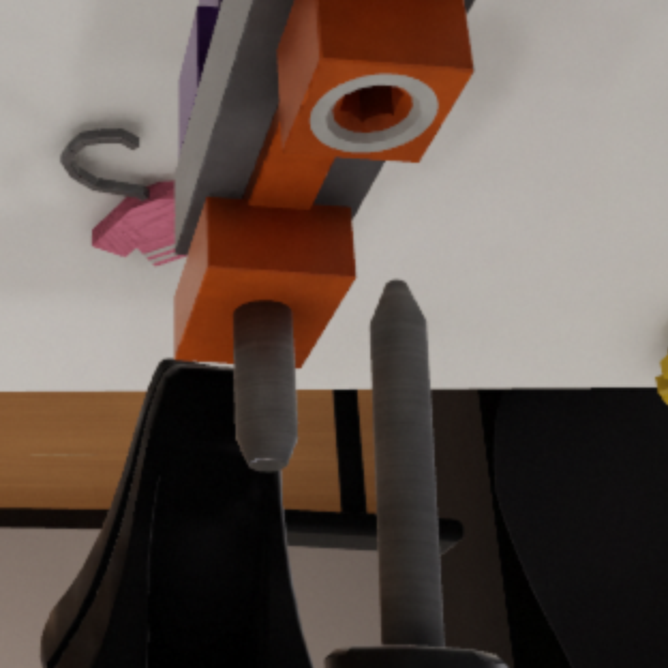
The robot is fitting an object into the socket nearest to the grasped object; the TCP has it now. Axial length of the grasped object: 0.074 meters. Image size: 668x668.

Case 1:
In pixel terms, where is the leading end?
[395, 281]
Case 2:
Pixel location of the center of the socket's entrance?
[372, 115]
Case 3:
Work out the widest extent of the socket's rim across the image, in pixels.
87 px
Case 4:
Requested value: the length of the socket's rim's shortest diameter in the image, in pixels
51 px
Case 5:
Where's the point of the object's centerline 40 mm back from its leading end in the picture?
[413, 651]
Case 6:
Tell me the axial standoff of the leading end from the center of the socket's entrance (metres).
0.0246 m
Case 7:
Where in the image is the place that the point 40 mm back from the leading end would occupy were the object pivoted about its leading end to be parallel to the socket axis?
[432, 644]
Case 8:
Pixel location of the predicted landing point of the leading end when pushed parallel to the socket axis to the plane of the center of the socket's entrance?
[378, 105]
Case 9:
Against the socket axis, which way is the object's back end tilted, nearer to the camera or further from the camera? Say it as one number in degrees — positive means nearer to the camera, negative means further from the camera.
-7
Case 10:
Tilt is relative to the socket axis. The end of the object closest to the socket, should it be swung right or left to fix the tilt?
It should be swung left.
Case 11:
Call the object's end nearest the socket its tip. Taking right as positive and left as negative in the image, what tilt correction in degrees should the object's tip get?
-3°
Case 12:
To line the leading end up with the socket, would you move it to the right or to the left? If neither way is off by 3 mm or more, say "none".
none
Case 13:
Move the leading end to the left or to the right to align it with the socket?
left
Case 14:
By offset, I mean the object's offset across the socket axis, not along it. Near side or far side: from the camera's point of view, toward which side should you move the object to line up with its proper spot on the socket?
Far side
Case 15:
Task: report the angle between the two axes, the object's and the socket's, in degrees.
8°
